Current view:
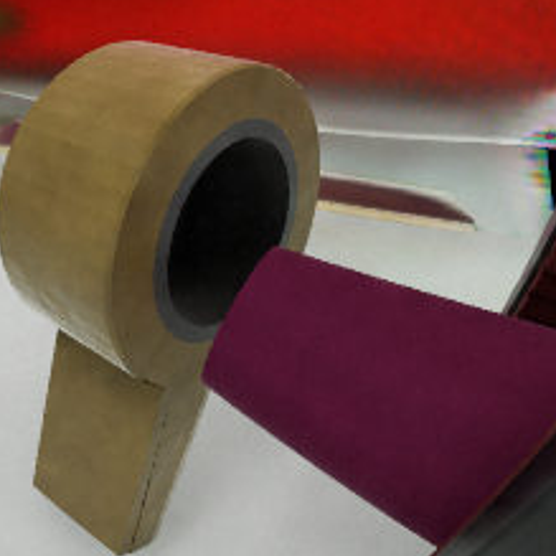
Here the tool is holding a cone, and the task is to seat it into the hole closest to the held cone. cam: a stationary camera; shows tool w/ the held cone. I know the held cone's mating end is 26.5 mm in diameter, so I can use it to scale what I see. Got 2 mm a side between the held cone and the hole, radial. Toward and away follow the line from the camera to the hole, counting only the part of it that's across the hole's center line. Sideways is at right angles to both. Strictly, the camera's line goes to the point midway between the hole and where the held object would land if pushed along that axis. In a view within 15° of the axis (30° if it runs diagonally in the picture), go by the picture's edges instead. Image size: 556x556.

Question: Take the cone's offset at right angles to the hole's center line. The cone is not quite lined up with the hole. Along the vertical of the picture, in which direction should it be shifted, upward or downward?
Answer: Upward
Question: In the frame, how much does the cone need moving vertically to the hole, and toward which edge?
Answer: 10.4 mm, toward the top edge
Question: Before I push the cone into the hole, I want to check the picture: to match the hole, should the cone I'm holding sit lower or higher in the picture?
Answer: higher
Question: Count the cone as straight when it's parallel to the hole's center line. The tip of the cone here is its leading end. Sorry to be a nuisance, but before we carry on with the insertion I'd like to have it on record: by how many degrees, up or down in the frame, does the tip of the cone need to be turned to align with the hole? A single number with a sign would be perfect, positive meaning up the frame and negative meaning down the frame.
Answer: -4°
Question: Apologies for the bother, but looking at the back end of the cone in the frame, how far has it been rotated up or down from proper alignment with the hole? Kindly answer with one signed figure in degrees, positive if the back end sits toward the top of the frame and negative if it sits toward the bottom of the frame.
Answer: -4°
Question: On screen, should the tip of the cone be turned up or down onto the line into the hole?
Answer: down
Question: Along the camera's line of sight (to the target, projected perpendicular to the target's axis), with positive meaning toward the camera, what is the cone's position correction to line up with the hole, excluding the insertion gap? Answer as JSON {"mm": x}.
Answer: {"mm": -5.5}
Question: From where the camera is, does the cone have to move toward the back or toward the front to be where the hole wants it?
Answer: back
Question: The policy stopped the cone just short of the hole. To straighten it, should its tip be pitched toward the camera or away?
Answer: Its tip should be pitched away from the camera.
